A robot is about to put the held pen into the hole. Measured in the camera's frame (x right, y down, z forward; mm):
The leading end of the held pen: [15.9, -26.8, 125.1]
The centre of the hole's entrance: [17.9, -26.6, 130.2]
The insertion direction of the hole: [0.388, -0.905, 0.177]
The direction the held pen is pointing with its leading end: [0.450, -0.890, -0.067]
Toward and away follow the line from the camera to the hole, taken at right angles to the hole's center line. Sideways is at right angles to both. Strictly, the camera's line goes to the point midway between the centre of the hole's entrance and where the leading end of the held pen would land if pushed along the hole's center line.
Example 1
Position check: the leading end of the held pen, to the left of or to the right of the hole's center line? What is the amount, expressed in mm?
Left, 1.7 mm
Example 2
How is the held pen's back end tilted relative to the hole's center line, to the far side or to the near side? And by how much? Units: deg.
Far side, 13.9°
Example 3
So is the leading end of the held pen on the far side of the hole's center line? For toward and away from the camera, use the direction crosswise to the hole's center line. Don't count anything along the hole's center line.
No
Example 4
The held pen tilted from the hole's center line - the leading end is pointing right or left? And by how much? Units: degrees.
Right, 4.2°
